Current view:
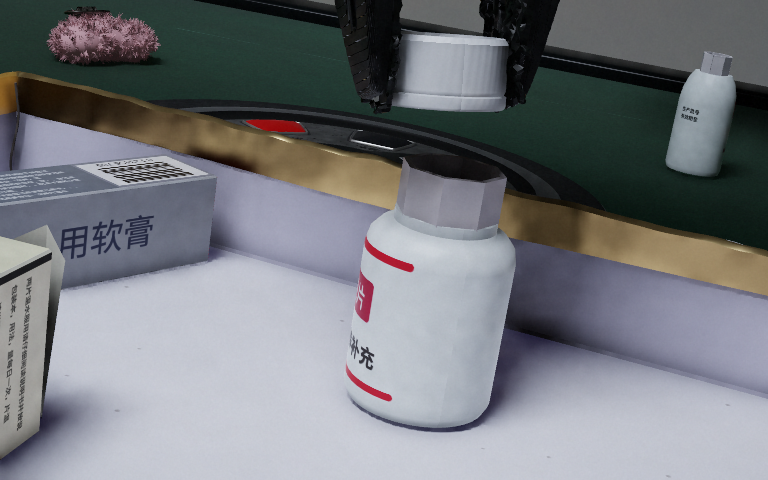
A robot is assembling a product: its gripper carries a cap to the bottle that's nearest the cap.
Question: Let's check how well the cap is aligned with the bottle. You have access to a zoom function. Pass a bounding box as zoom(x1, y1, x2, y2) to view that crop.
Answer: zoom(250, 0, 510, 260)
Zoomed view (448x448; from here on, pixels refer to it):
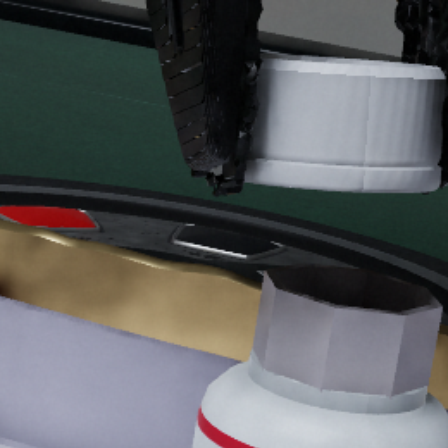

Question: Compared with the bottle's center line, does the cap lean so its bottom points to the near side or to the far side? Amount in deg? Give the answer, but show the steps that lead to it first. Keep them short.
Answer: If it were straight, the cap would be seen about 79° from end-on
It's seen about 85° from end-on
Its upper end leans 85 - 79 = 6° to the far side, so its bottom points to the near side
So: Near side, 6°

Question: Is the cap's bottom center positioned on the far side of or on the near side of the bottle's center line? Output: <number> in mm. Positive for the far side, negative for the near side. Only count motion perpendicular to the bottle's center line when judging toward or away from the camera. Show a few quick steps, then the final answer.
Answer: Bottom at (323, 180), bottle at (353, 288)
Gap along the axis ≈ 15.1 mm
Pushed straight on, it lands at (304, 292)
Its miss has a component of 12.9 px to the near side
Scale that way ≈ 1.8 px/mm
Offset = 12.9 / 1.8 = 7.2 mm
So: -7.2

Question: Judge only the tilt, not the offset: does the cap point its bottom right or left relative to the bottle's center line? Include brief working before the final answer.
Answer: Bottom at (323, 180)
10 mm back along its center line: (329, 102)
If it were straight, that would be at (336, 103)
The difference has a component of 7.4 px left
At about 7.84 px/mm, that's 7.4 / 7.84 = 0.9 mm
Its upper end leans asin(0.9 / 10) = 5° that way, so its bottom points right
So: Right
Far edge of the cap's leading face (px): (327, 171)
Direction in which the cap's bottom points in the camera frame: [-0.06, 0.98, 0.19]
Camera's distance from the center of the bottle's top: 28.4 cm
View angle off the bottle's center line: 76°
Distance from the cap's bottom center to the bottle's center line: 9.4 mm
